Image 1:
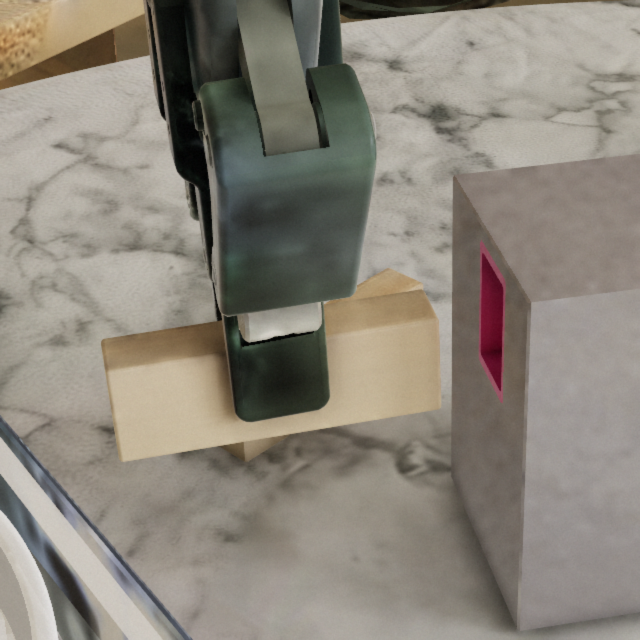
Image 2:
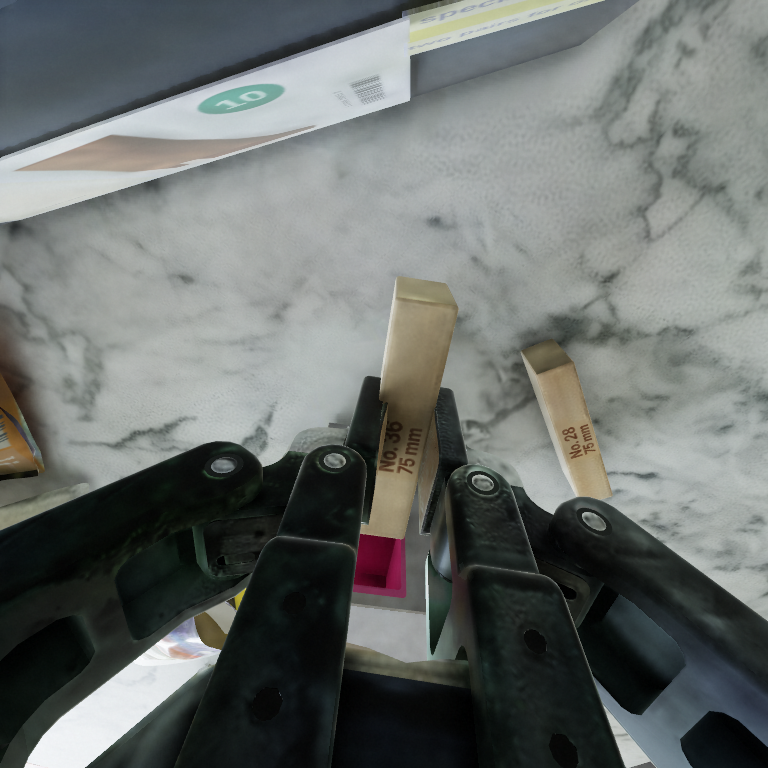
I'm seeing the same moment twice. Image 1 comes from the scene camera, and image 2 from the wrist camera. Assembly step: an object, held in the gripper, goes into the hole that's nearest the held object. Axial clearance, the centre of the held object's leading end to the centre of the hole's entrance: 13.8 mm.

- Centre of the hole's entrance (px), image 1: [491, 321]
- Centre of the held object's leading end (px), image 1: [433, 348]
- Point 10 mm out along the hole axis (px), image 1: [449, 327]
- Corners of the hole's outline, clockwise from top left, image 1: [482, 250], [503, 287], [500, 393], [480, 353]
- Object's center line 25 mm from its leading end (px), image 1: [327, 365]
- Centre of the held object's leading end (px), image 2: [382, 508]
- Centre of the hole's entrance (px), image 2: [375, 548]
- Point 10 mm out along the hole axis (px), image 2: [380, 528]
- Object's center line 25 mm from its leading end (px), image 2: [393, 448]
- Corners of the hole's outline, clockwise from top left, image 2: [354, 513], [400, 519], [401, 590], [345, 583]
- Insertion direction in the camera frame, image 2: [-0.15, 0.87, 0.48]
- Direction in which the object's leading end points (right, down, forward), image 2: [-0.14, 0.88, 0.45]
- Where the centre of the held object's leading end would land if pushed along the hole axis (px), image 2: [376, 535]
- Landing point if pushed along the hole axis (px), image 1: [491, 341]

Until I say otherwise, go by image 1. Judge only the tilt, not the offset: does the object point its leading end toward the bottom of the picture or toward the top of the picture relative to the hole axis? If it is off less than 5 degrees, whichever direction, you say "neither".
neither

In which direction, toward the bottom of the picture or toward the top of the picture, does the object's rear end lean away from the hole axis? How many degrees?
2 degrees down

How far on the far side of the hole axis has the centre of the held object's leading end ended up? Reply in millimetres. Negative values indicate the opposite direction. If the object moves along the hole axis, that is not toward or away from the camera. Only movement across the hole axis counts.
+3

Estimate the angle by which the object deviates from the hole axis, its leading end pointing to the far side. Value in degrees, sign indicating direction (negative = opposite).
0

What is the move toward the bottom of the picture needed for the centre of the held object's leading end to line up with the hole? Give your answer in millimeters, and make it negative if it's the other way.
-4

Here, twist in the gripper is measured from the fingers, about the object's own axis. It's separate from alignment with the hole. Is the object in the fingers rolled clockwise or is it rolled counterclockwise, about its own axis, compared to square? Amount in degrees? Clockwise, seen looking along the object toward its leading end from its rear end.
1 degree counterclockwise
